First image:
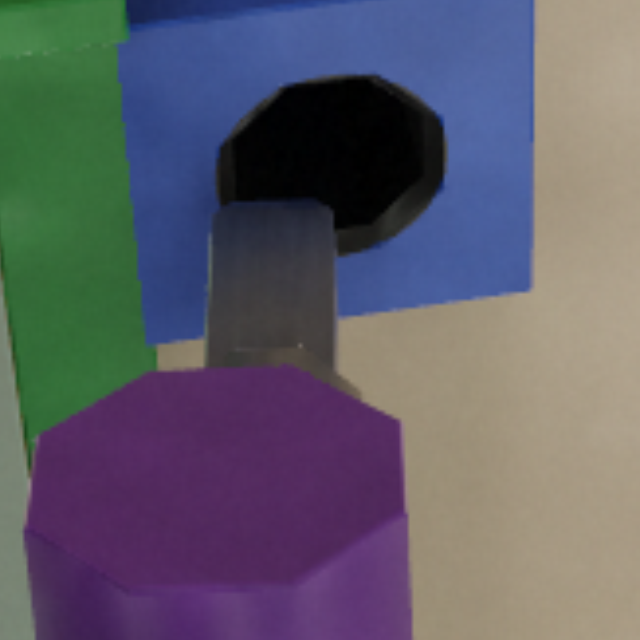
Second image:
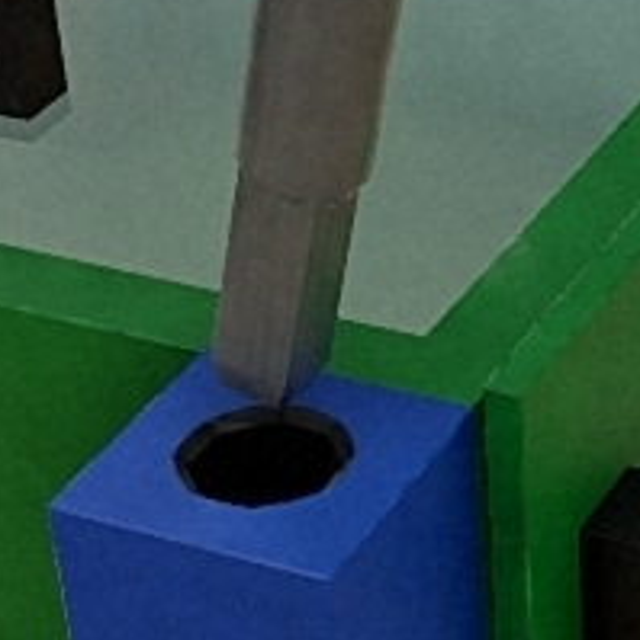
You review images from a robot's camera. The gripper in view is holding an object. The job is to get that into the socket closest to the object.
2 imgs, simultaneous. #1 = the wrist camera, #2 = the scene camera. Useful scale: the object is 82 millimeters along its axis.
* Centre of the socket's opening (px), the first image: (331, 168)
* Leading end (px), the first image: (275, 238)
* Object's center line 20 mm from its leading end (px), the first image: (273, 408)
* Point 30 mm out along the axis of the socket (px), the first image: (417, 485)
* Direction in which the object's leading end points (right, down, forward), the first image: [0.00, -0.48, 0.88]
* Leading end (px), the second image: (265, 386)
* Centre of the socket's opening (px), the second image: (264, 454)
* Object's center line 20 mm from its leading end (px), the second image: (298, 183)
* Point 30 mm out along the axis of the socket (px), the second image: (230, 150)
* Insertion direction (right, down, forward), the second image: [0.06, 0.77, 0.63]
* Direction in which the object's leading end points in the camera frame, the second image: [-0.16, 0.80, 0.58]
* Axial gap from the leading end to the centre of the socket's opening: 3.9 mm
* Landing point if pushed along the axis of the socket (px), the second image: (269, 423)
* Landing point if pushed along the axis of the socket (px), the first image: (266, 201)
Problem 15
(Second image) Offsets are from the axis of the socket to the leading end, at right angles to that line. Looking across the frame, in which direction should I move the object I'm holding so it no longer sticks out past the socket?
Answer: To the left.
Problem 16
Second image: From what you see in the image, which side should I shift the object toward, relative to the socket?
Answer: The left
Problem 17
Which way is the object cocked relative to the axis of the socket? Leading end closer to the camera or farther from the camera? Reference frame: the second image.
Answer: Closer
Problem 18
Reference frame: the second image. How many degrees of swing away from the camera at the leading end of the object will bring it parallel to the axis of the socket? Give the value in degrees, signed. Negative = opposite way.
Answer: 2
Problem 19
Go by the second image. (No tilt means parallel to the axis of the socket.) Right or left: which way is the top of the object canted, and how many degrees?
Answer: Right, 13 degrees
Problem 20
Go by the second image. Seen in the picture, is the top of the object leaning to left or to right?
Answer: right
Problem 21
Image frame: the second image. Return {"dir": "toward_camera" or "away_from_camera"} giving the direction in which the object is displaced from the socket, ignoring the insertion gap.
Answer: {"dir": "away_from_camera"}
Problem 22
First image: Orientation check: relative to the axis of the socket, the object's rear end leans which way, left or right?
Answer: Left
